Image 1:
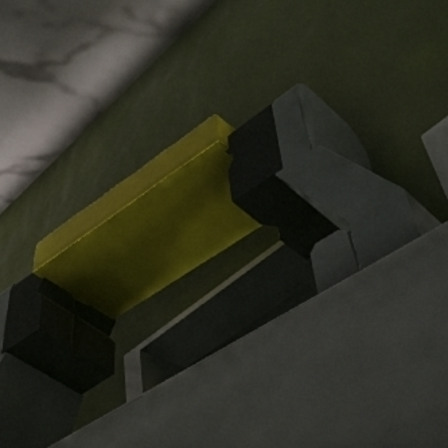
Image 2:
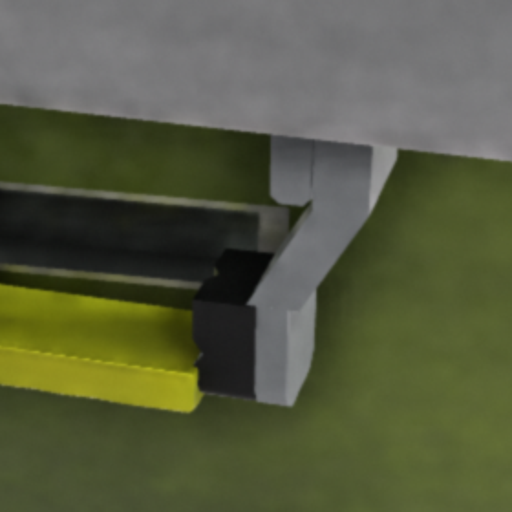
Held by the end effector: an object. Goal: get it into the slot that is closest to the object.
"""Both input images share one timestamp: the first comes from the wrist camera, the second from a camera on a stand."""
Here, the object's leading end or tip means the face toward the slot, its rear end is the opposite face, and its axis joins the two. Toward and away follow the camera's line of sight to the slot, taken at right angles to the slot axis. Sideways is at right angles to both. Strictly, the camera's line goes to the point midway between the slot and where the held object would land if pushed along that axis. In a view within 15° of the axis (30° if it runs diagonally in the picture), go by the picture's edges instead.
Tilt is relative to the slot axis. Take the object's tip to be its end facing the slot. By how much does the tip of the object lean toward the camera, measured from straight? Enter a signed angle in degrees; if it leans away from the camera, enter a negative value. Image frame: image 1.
-2°
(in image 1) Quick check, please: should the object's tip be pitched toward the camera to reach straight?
Yes
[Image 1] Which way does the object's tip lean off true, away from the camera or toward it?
Away
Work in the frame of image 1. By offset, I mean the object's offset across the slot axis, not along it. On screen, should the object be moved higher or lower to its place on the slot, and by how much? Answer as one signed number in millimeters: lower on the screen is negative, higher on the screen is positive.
-7.5 mm
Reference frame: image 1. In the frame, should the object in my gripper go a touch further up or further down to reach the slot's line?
down
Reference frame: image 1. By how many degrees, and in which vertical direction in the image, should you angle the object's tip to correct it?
8° up
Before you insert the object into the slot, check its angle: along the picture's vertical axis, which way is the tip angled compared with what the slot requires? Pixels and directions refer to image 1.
Down
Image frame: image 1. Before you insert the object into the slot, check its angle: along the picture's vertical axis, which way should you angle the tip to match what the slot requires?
Up
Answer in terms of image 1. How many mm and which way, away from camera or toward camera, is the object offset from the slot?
8.5 mm away from the camera.
